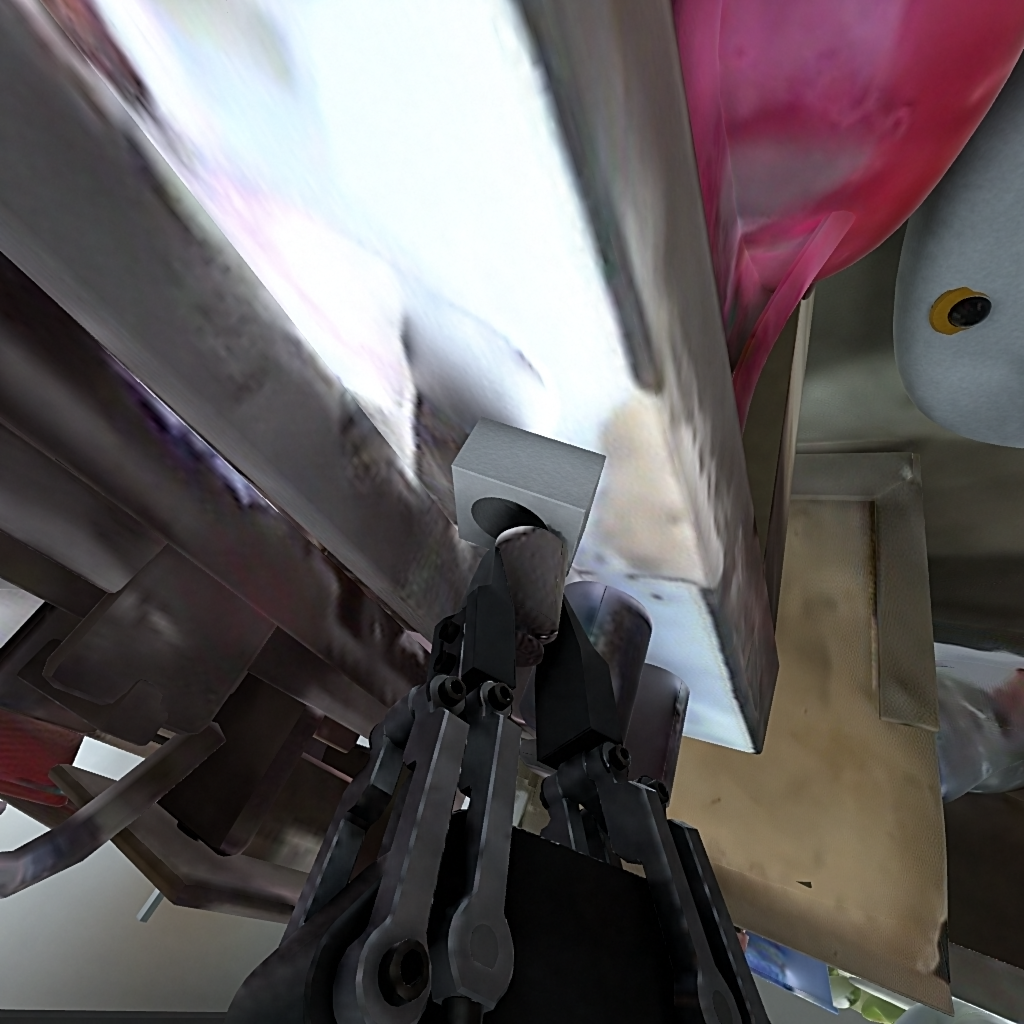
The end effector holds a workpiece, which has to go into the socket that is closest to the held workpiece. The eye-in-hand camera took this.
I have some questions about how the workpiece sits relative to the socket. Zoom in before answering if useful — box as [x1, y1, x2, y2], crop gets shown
[440, 410, 680, 650]
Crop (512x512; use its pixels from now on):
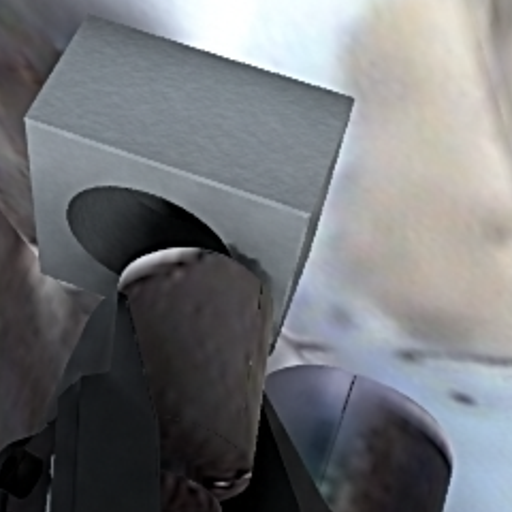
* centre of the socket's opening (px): (148, 244)
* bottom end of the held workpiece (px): (198, 288)
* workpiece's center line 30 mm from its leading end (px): (164, 441)
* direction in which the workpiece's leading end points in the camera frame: [0.19, -0.72, 0.66]
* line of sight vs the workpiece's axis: 52°
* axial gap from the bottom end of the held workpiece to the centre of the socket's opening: 4.7 mm
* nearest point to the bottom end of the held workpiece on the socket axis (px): (138, 265)
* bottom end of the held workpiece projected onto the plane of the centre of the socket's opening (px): (207, 267)
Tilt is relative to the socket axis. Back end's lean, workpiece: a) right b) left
a
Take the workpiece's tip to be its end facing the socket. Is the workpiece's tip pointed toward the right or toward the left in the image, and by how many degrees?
Toward the left, 9°
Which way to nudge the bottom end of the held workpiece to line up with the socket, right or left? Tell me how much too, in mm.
left, 10.9 mm
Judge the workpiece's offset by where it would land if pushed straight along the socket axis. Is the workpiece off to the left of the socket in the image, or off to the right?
It's off to the right.
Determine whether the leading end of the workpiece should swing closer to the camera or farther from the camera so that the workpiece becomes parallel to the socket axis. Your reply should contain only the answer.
closer
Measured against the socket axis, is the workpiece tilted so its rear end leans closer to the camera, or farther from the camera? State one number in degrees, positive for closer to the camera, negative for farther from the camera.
9
